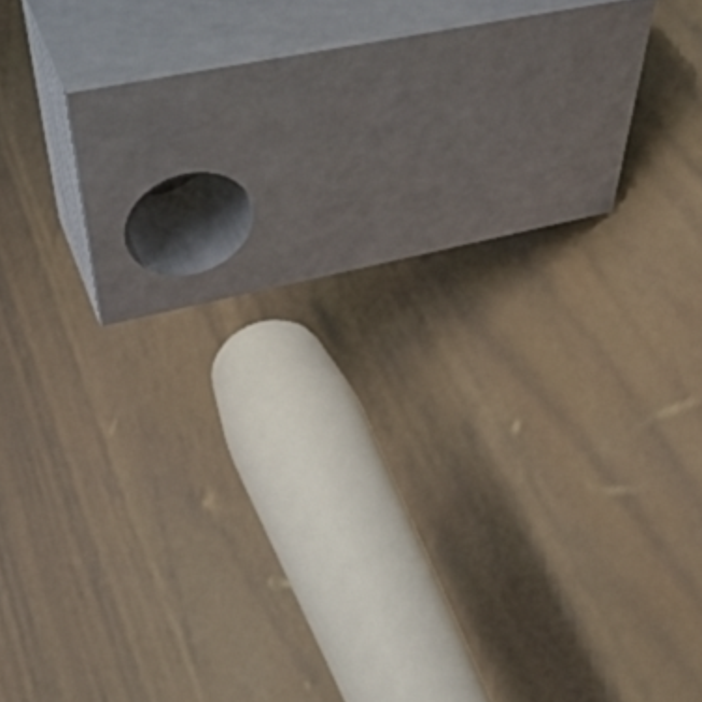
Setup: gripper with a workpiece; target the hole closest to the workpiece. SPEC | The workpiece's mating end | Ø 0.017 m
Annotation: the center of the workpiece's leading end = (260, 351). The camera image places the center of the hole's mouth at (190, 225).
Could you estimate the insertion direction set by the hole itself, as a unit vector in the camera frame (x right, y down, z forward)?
[-0.42, -0.72, 0.55]
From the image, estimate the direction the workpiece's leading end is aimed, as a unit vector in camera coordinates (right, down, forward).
[-0.40, -0.72, 0.57]
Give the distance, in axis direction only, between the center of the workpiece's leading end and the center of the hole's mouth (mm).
26.0 mm
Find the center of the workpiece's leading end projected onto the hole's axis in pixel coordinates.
(249, 353)
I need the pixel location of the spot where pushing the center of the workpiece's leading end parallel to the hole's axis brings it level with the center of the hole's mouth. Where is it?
(201, 223)
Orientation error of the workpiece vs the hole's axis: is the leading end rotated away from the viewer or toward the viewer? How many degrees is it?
away, 1 deg
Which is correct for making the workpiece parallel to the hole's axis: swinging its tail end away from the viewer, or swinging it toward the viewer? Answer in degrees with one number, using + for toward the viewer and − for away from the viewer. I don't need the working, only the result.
-1
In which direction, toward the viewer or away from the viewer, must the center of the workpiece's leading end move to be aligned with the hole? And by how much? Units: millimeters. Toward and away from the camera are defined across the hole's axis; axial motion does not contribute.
toward, 0.4 mm
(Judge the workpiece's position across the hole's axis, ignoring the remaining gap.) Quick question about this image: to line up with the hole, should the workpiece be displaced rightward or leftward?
It should be displaced leftward.
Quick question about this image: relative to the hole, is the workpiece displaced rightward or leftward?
It's displaced rightward.
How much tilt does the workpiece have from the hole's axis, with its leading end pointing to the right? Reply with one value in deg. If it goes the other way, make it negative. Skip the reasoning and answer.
1
